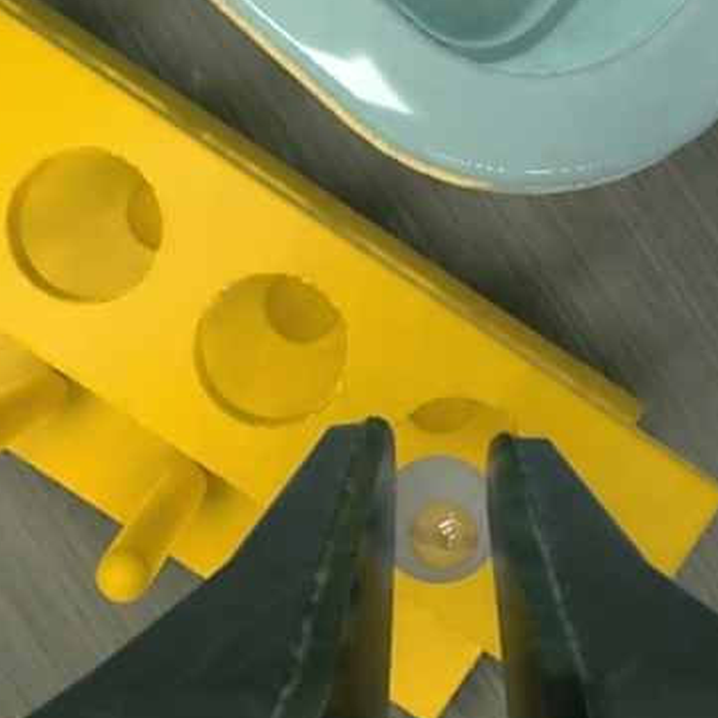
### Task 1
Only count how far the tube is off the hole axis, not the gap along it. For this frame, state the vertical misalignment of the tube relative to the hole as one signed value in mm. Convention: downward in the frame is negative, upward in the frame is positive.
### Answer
-9 mm

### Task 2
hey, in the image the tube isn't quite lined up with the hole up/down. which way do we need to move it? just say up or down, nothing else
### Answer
up

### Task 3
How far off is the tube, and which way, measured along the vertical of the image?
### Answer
9 mm toward the bottom

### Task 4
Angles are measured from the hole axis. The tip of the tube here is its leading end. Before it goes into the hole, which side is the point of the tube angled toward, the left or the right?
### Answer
It's angled toward the right.

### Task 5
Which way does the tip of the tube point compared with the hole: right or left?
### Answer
Right

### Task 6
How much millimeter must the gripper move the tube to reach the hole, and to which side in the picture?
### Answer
2 mm to the right

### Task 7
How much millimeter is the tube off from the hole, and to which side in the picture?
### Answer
2 mm to the left

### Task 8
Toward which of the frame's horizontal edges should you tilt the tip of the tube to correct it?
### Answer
Toward the top edge

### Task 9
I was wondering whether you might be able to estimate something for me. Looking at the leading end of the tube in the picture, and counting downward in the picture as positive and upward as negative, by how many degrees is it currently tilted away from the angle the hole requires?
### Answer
+15°

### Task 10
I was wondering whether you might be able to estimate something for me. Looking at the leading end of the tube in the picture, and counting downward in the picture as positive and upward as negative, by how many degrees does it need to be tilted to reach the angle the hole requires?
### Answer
-15°
